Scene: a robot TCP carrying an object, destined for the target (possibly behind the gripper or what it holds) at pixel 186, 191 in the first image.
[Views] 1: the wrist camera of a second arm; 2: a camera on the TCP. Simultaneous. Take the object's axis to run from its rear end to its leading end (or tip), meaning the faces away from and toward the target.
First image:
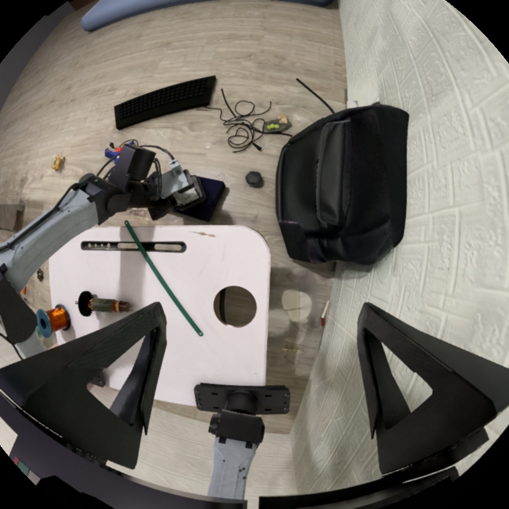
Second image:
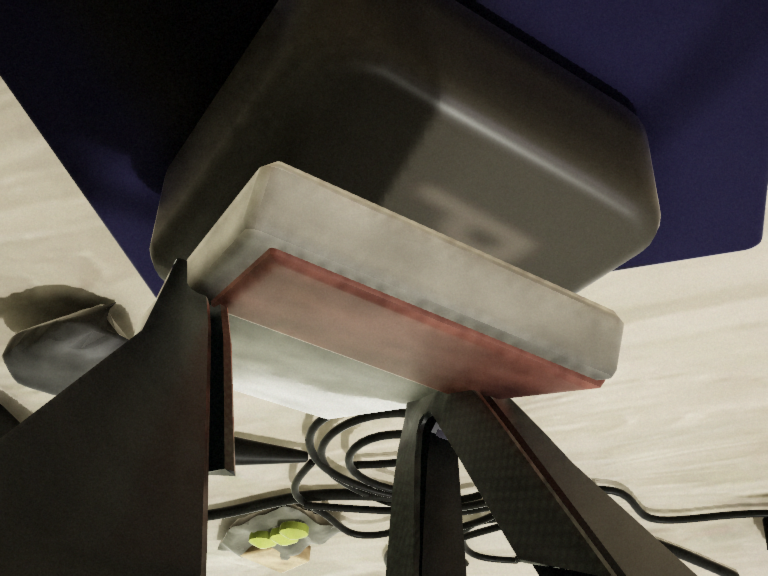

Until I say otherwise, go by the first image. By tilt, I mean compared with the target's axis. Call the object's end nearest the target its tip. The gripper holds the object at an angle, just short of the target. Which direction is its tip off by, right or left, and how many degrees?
Left, 18 degrees

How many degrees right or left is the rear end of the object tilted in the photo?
18° right.

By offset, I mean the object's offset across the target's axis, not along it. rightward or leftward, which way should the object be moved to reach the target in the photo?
rightward

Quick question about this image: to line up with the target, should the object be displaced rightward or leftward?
It should be displaced rightward.

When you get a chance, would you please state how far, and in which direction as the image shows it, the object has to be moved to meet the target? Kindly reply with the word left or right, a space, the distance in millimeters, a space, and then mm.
right 11 mm

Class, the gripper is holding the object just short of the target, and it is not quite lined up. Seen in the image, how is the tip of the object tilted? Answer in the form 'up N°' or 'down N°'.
down 7°

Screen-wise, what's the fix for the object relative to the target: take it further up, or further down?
Take it further up on the screen.

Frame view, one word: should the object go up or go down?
up

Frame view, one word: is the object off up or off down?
down
